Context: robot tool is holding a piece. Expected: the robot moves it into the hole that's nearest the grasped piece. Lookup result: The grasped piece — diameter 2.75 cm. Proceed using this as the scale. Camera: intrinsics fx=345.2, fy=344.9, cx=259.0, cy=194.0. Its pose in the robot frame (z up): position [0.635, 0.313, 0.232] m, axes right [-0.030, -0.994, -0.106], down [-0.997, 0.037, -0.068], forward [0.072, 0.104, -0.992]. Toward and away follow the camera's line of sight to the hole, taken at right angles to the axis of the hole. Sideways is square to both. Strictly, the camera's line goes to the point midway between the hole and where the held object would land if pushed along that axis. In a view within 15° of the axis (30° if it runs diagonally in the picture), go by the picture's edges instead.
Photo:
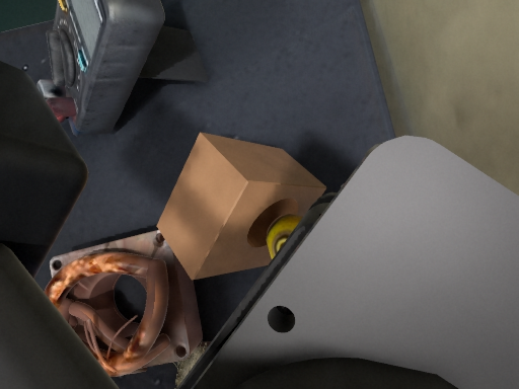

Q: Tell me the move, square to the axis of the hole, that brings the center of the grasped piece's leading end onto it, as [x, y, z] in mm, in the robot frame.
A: [-1.1, -0.1, -1.8]
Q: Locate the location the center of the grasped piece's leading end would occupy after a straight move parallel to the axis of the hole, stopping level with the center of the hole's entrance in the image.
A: (273, 221)
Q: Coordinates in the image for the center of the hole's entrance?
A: (273, 223)
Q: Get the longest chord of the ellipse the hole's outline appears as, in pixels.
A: 65
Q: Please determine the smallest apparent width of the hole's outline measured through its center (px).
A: 30
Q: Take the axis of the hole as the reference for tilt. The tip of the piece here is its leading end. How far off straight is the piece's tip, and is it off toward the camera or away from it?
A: 7°, toward the camera
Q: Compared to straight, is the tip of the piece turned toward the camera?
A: Yes
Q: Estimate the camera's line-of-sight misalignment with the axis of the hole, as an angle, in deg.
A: 62
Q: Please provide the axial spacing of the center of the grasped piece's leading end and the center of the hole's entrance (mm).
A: 2.4
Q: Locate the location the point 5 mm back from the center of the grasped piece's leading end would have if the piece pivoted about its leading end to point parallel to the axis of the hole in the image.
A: (282, 231)
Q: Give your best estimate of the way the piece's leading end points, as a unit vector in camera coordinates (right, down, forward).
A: [-0.67, -0.60, 0.43]
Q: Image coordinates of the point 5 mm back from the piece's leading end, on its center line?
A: (283, 231)
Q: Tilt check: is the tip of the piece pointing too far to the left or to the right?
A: left
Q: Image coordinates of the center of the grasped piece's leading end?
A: (276, 224)
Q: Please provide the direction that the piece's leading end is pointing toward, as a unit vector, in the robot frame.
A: [0.65, 0.69, -0.32]
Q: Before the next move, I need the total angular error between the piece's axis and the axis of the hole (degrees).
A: 8
